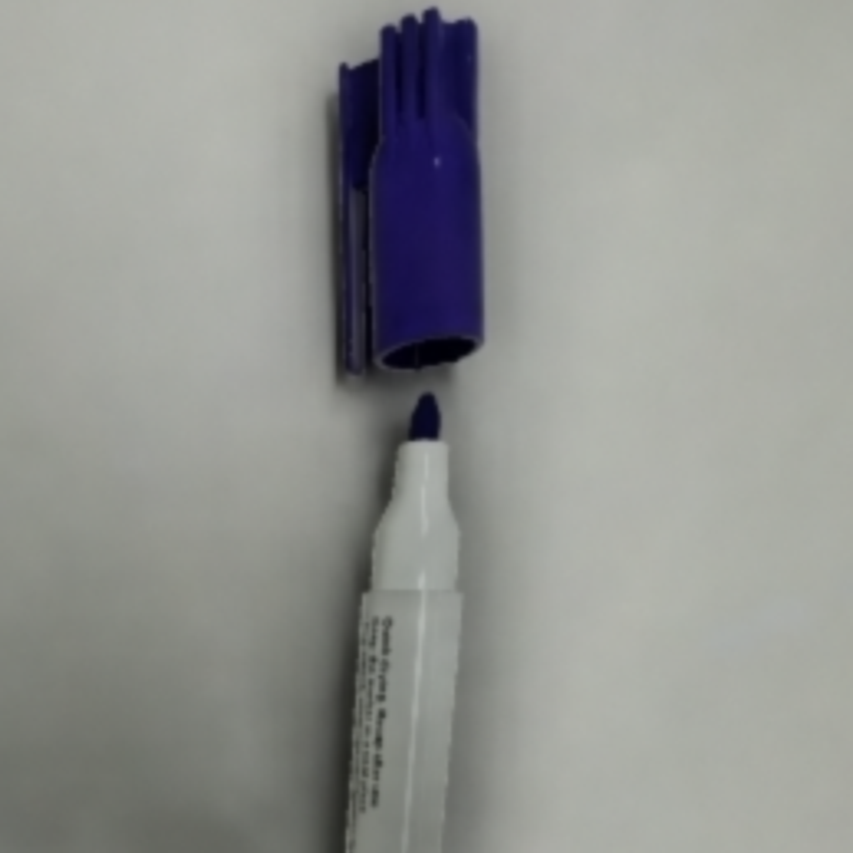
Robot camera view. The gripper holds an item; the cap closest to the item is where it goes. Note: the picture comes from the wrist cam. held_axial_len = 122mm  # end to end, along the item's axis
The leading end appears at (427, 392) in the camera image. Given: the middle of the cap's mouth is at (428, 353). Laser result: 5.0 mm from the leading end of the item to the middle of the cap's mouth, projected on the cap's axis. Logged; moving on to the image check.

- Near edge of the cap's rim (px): (428, 339)
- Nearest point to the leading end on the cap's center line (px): (429, 391)
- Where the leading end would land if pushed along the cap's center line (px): (426, 354)
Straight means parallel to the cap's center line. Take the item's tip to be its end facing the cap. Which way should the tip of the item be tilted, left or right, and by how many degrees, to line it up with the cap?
Left, 6 degrees
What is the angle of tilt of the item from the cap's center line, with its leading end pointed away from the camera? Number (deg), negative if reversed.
4
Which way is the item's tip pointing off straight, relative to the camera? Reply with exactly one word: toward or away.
away
